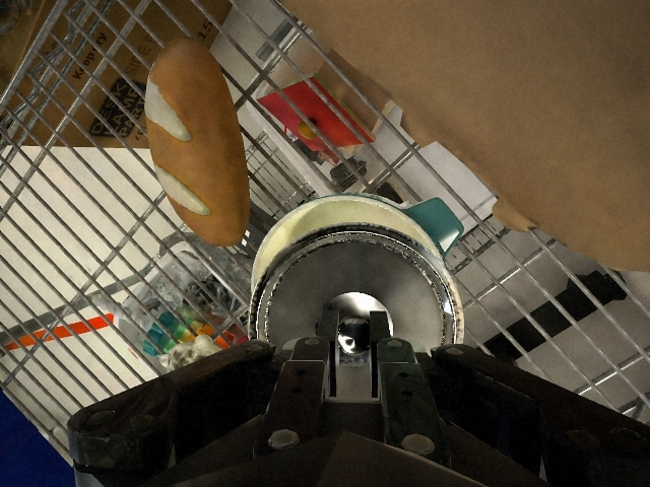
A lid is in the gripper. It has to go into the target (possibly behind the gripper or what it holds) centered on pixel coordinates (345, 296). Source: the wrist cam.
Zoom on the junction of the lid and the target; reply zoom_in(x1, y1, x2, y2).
zoom_in(190, 87, 590, 487)
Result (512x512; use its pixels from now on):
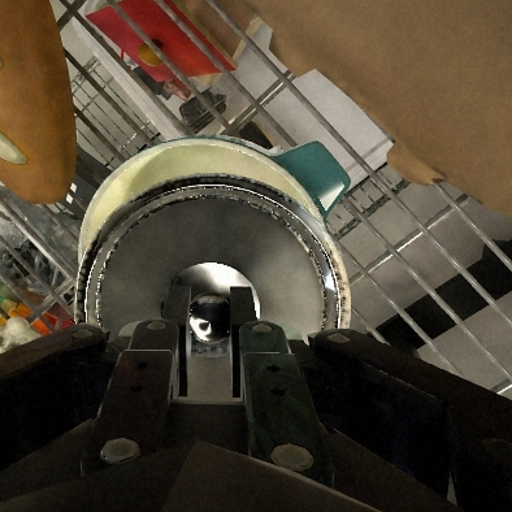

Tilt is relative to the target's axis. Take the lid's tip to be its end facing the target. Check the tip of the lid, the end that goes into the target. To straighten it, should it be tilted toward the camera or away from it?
Toward the camera

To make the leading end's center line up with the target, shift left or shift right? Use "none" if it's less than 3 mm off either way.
left

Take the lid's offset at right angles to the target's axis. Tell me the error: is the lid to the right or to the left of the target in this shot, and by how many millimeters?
To the right, 9.9 millimeters

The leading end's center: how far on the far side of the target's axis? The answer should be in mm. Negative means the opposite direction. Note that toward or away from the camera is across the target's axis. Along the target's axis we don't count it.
-11.2

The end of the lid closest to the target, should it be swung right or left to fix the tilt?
It should be swung right.

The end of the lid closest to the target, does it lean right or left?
It leans left.

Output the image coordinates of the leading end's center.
[209, 306]

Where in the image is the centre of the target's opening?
[199, 268]

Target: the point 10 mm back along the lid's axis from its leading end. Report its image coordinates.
[210, 317]

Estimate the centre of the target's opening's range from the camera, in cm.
24.3 cm

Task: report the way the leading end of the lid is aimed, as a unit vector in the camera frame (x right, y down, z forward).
[0.06, -0.16, 0.98]

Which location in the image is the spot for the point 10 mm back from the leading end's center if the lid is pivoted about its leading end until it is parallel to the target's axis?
[205, 318]

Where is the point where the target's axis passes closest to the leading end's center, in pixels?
[174, 321]

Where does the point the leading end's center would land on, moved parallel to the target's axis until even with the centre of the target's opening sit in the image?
[226, 255]

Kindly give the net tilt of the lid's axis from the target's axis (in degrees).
9.3
